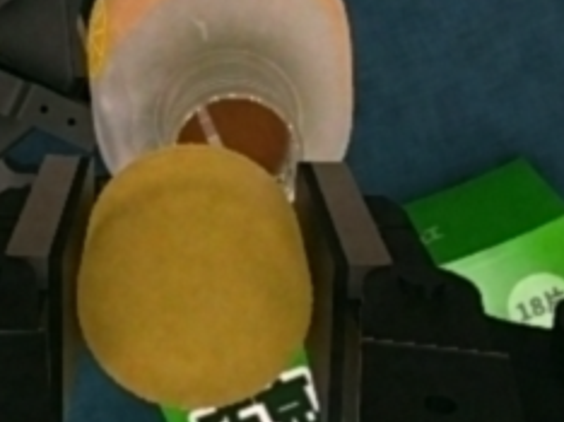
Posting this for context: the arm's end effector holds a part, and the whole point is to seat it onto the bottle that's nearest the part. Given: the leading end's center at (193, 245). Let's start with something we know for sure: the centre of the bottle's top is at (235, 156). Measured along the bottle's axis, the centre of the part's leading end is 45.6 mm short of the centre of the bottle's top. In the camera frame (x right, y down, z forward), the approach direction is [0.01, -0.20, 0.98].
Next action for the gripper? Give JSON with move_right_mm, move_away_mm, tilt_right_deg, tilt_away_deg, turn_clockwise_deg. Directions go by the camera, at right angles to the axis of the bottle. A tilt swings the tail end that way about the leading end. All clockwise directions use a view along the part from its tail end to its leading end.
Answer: {"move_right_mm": 8.6, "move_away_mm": 4.9, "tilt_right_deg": 1, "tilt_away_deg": 2, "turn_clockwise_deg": 0}
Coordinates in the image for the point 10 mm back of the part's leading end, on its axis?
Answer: (193, 275)
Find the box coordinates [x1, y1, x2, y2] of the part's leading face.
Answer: [86, 142, 300, 344]
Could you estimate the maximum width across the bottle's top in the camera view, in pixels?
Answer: 139
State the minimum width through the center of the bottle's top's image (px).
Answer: 130
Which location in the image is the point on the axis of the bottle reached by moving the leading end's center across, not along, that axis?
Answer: (256, 268)
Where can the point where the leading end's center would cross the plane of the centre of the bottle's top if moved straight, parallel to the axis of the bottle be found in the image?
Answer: (185, 138)
